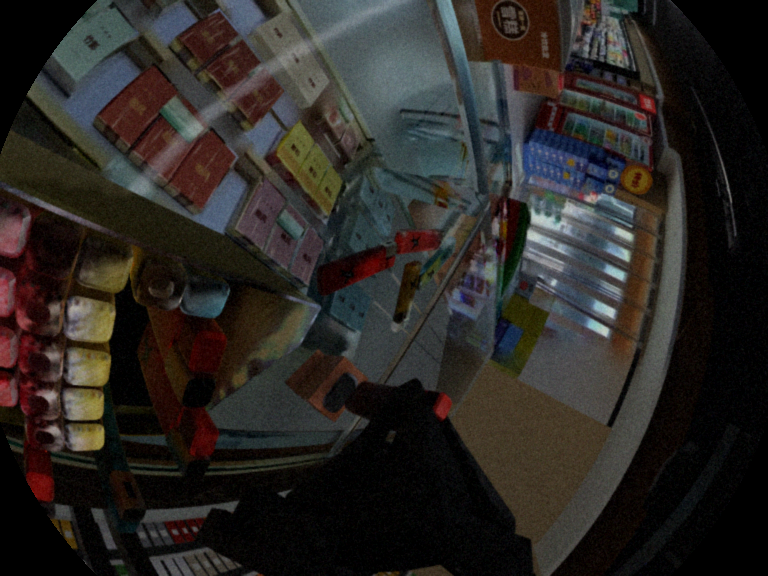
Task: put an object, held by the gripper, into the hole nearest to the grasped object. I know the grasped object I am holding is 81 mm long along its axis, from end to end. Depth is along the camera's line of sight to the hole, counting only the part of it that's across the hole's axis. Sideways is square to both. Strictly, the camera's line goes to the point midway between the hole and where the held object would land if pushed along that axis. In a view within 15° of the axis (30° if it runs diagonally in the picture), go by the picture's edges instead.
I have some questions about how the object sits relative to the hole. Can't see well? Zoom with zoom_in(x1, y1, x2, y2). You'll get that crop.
zoom_in(300, 340, 400, 440)
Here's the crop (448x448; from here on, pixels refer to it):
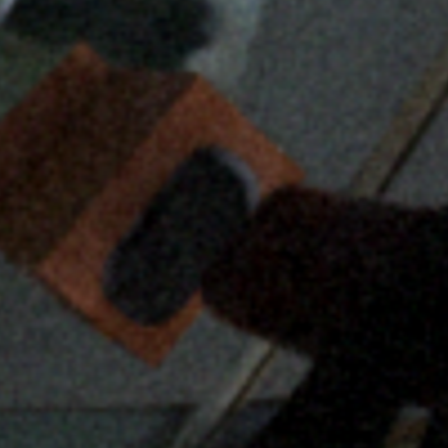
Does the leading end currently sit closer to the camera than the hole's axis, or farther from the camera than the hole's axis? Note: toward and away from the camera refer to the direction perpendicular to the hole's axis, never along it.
farther
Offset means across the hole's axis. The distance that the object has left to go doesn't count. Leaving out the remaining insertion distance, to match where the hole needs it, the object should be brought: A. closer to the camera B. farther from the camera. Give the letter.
A
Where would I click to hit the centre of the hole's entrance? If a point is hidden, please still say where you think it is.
(182, 235)
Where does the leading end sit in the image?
(255, 251)
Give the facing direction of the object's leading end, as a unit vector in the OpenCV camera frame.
[-0.50, 0.21, 0.84]
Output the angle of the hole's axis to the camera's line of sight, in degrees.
23°
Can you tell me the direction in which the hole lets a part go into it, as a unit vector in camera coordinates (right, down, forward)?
[-0.51, 0.20, 0.84]
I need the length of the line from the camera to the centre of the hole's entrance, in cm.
19.6 cm
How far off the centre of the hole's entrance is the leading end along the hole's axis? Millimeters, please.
10.5 mm
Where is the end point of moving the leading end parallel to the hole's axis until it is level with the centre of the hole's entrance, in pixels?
(226, 242)
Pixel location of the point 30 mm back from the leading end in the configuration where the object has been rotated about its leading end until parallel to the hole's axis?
(355, 283)
